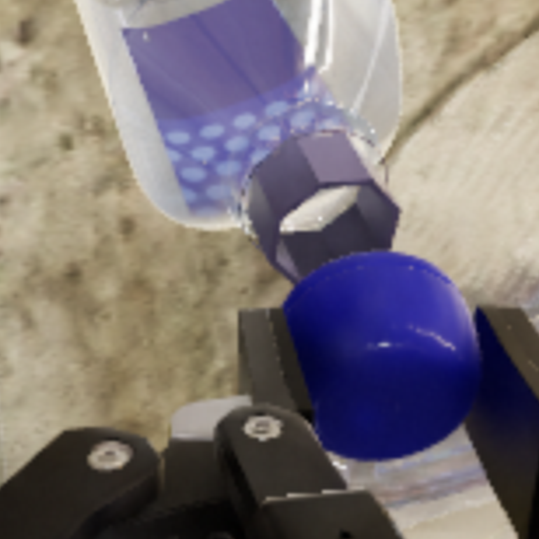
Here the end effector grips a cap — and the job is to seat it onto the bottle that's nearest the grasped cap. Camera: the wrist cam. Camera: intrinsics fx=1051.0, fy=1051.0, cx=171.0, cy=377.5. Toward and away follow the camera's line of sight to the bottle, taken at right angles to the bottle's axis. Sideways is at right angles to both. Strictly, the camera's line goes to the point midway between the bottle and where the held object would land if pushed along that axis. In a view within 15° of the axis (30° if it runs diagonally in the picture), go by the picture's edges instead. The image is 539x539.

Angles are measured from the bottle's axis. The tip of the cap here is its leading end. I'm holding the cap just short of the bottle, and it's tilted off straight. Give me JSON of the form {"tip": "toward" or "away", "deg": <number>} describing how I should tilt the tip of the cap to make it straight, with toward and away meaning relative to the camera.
{"tip": "toward", "deg": 5.3}
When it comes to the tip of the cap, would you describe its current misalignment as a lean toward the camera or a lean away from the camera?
Away
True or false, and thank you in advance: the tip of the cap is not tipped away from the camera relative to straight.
False
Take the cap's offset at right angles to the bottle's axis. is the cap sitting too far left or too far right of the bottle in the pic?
too far left
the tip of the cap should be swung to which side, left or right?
left
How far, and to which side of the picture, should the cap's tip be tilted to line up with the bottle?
10.1° to the left
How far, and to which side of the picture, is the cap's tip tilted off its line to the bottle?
10.1° to the right
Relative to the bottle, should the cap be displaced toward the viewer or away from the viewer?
Away from the viewer
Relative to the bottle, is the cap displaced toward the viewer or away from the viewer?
Toward the viewer
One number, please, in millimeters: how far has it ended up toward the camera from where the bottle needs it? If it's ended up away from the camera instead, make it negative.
+6 mm
